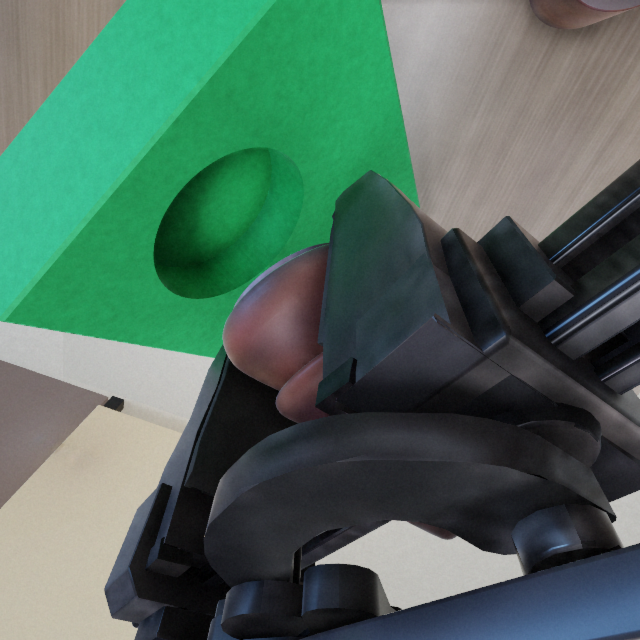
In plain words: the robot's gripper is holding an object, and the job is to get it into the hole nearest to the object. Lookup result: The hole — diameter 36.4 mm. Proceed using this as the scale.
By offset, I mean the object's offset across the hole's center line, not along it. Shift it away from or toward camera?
Toward

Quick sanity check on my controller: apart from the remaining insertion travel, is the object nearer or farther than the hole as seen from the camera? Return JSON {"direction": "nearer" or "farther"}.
{"direction": "farther"}

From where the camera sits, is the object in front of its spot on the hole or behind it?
behind

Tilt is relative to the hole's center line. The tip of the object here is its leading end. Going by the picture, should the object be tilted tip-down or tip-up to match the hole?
tip-down
